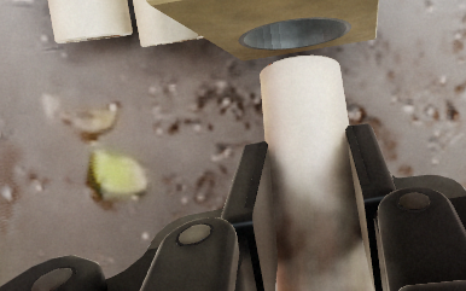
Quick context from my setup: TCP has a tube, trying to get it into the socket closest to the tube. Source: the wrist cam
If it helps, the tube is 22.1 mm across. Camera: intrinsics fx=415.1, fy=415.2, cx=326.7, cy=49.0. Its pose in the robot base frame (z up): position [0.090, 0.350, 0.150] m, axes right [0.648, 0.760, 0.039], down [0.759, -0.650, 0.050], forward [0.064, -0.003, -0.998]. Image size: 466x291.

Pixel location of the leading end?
(300, 70)

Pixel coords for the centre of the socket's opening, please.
(295, 35)

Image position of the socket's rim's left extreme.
(244, 42)

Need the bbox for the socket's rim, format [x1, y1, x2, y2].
[243, 19, 346, 48]

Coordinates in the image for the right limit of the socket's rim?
(346, 28)

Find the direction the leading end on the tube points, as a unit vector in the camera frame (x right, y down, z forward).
[-0.14, -0.92, 0.37]

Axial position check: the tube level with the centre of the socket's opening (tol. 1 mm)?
No

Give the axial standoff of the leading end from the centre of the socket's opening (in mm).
6 mm

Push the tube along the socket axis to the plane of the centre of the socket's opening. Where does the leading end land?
(297, 48)

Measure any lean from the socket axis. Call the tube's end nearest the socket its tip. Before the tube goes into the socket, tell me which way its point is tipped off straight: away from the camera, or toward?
Away

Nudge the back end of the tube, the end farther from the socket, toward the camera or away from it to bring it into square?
Away from it

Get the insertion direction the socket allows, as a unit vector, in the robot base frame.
[-0.81, 0.52, -0.27]

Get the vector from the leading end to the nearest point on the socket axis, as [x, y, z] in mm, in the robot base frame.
[-2.8, 2.5, 13.1]

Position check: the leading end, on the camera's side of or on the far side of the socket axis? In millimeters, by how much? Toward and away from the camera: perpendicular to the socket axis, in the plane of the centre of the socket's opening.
Far side, 14 mm

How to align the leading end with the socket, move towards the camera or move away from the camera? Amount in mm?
Towards, 14 mm
